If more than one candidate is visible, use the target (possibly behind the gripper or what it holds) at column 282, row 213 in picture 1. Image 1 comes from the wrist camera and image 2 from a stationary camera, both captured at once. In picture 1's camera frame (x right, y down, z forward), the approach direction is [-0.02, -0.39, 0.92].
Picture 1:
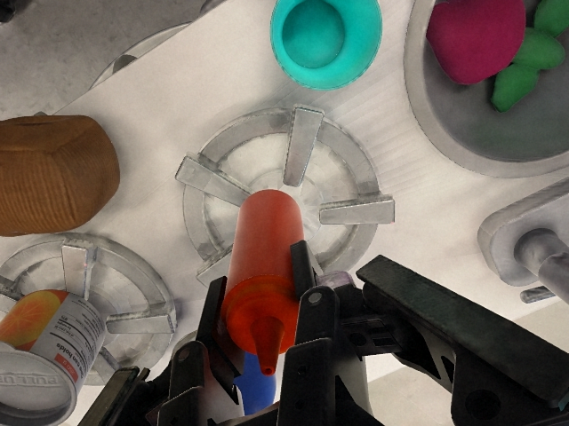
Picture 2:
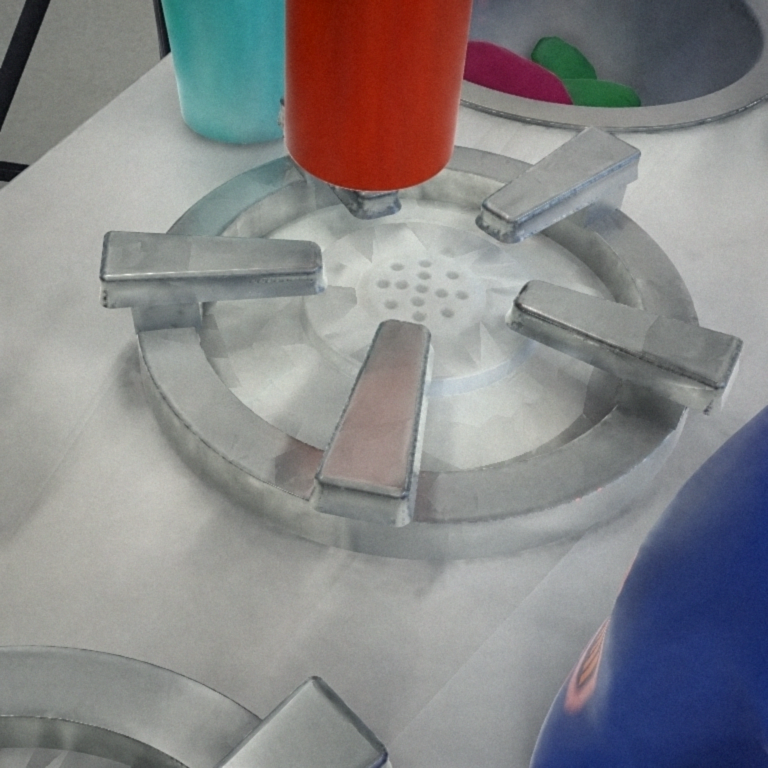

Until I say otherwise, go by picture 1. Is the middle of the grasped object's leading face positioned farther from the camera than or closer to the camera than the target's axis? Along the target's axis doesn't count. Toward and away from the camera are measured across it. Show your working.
Picture 1: leading end at (269, 217), target at (282, 213)
Picture 2: leading end at (368, 143), target at (420, 286)
Let g be the gap along the axis, d the offset away from picture 1's camera, and s the offset to the right in picture 1
s ≈ -7.5 mm
In picture 1 it looks 1.9 mm out along the axis: 0.39 g + 0.92 d + 0.03 s = 1.9
In picture 2 it looks 28.7 mm out along the axis: 0.76 g - 0.47 d + 0.44 s = 28.7
Solving: g = 34.5 mm, d = -12.3 mm
Answer: closer
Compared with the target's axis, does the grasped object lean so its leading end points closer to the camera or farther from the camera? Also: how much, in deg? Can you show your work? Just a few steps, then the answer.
If it were straight, the grasped object would be seen about 24° from end-on
It's seen about 25° from end-on
Its rear end leans 25 - 24 = 1° farther from the camera, so its leading end points closer to the camera
Answer: 1° closer
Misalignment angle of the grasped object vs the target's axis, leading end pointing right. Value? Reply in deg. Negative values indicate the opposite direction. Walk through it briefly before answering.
Leading end at (269, 217)
50 mm back along its center line: (269, 265)
If it were straight, that would be at (268, 262)
The difference has a component of 0.7 px right
At about 2.22 px/mm, that's 0.7 / 2.22 = 0.3 mm
Its rear end leans asin(0.3 / 50) = 0° that way
Answer: 0
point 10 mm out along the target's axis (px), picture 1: (282, 220)
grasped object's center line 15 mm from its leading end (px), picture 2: (373, 79)
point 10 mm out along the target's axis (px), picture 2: (423, 253)
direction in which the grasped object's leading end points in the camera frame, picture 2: [-0.07, 0.68, 0.73]
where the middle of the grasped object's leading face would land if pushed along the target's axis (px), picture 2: (363, 270)
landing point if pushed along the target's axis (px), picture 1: (270, 196)
